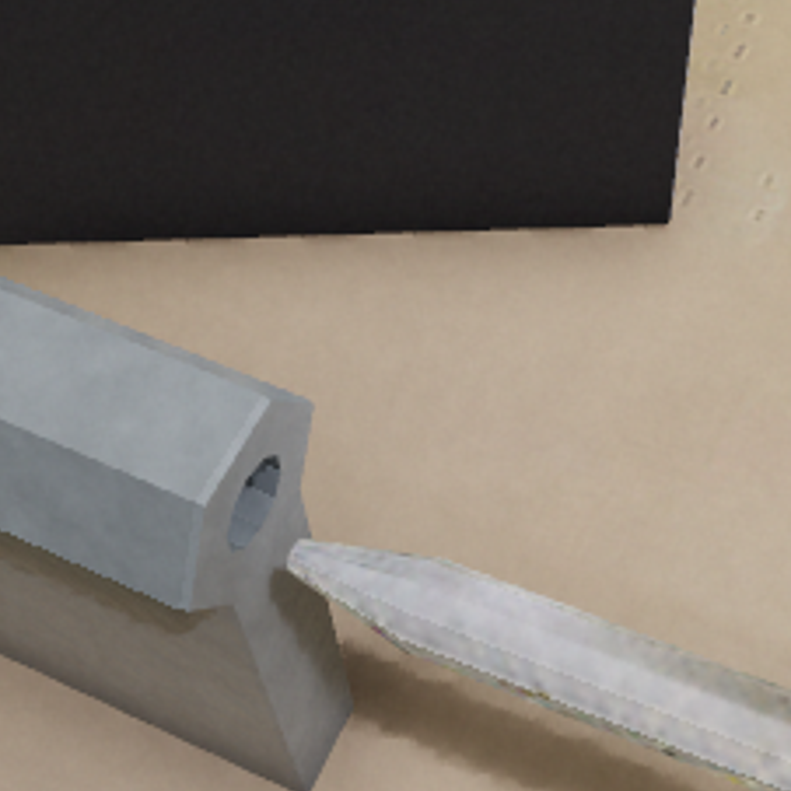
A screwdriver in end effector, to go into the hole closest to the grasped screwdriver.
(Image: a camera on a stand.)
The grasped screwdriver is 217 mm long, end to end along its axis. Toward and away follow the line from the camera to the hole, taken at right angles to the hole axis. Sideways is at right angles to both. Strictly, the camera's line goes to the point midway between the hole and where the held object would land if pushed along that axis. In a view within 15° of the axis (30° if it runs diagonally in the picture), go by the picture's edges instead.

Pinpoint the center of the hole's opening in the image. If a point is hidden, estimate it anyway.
(254, 503)

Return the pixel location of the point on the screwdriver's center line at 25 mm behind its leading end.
(683, 703)

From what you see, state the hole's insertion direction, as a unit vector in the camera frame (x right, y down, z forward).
[-0.92, -0.28, 0.28]

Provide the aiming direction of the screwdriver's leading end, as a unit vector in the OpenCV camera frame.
[-0.92, -0.24, 0.30]

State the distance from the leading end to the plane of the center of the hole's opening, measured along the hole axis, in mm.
4.4 mm

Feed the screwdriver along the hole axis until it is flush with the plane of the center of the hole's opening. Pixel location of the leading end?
(232, 528)

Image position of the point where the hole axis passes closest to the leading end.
(316, 529)

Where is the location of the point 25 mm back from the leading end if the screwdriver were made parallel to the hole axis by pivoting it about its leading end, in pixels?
(680, 720)

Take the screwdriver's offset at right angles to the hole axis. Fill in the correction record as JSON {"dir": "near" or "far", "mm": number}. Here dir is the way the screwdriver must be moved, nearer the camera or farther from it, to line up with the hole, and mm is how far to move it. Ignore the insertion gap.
{"dir": "far", "mm": 1.7}

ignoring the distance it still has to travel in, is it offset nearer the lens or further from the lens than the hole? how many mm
nearer the lens, 1.7 mm

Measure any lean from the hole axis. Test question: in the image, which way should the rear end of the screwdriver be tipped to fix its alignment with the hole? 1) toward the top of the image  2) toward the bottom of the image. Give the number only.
2

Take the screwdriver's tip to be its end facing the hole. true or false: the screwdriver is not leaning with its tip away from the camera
false

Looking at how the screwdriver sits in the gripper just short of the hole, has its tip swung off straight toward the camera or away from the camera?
Its tip has swung 2° away from the camera.
